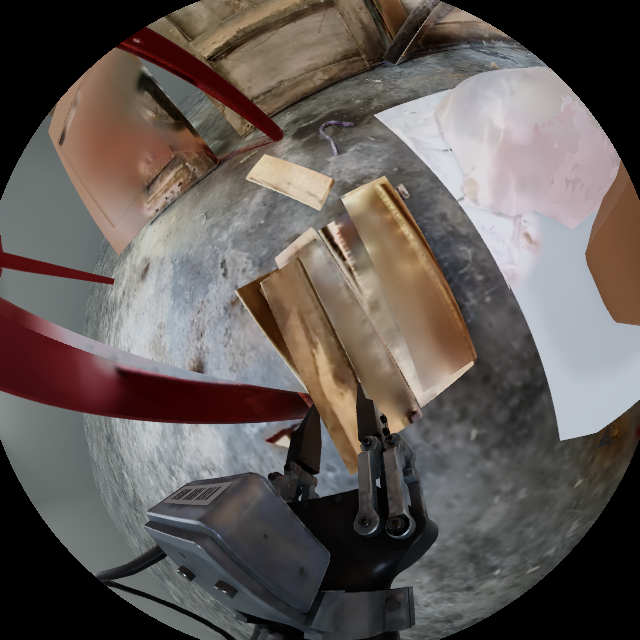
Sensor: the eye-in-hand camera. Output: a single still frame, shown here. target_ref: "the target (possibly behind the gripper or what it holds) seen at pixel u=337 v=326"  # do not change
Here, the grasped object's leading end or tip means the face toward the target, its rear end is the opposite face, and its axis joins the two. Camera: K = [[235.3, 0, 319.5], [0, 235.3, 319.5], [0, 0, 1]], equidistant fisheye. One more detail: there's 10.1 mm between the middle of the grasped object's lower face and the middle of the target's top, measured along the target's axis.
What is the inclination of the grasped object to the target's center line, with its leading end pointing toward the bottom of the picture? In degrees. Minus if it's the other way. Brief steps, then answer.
Leading end at (326, 363)
10 mm back along its center line: (321, 363)
If it were straight, that would be at (320, 363)
The difference has a component of 0.3 px toward the bottom of the picture
At about 1.28 px/mm, that's 0.3 / 1.28 = 0.2 mm
Its rear end leans asin(0.2 / 10) = 1° that way, so its leading end points toward the top of the picture
Answer: -1
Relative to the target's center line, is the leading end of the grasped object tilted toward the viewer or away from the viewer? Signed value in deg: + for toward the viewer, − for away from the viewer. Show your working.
If it were straight, the grasped object would be seen about 25° from end-on
It's seen about 21° from end-on
Its rear end leans 25 - 21 = 4° toward the viewer, so its leading end points away from the viewer
Answer: -4
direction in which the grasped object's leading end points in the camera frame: [0.38, 0.12, 0.92]
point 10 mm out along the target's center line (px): (332, 324)
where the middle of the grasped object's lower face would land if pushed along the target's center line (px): (331, 362)
